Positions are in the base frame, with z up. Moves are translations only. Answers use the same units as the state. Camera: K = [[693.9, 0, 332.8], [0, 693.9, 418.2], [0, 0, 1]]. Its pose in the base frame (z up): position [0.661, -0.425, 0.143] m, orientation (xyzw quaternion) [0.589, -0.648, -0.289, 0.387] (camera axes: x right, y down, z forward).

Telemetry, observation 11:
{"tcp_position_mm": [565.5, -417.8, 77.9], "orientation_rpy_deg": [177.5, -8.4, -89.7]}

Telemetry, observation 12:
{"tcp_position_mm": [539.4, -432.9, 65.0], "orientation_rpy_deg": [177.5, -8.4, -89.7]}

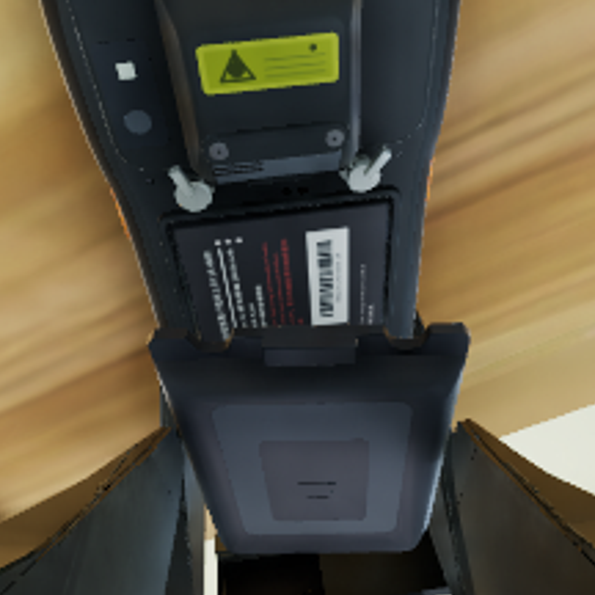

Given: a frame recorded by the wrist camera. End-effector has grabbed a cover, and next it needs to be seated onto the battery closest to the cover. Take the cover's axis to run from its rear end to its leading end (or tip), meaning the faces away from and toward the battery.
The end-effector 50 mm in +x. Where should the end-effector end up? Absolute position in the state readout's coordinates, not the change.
[589.4, -432.9, 65.0]
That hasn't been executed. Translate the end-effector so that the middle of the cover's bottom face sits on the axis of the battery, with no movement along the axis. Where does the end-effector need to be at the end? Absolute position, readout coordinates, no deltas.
[539.6, -432.5, 65.0]
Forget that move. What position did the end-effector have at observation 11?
[565.5, -417.8, 77.9]
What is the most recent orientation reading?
[177.5, -8.4, -89.7]
